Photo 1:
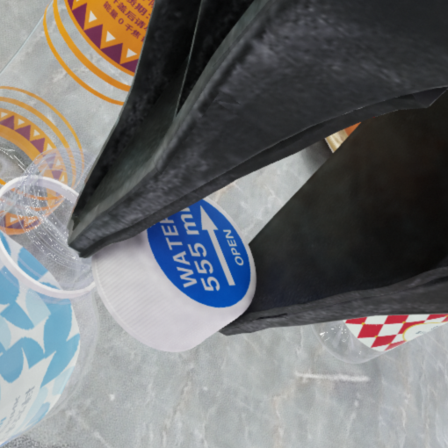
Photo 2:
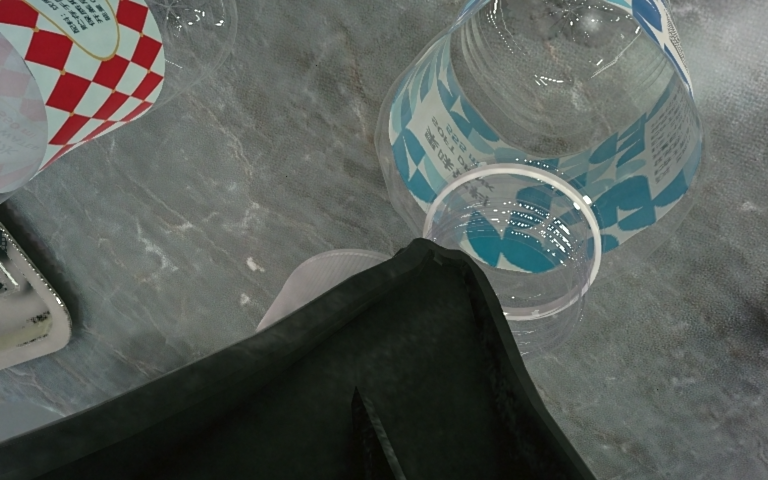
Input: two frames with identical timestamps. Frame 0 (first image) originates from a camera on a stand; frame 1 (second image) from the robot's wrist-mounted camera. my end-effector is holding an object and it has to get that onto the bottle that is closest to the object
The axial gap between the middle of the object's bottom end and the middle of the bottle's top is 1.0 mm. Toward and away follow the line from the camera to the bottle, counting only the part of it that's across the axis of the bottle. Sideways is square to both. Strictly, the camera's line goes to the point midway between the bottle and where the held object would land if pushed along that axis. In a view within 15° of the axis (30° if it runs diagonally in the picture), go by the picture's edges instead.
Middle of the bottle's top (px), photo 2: [492, 297]
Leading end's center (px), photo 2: [367, 327]
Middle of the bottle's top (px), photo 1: [89, 199]
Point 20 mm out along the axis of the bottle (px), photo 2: [468, 388]
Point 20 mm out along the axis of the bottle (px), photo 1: [146, 143]
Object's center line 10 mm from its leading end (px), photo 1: [185, 260]
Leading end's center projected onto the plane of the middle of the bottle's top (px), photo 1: [151, 285]
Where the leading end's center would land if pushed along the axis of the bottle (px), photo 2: [368, 324]
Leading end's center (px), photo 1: [154, 283]

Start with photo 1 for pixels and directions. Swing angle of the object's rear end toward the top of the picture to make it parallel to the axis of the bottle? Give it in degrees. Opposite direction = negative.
0
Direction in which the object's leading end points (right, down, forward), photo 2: [0.28, -0.50, 0.82]
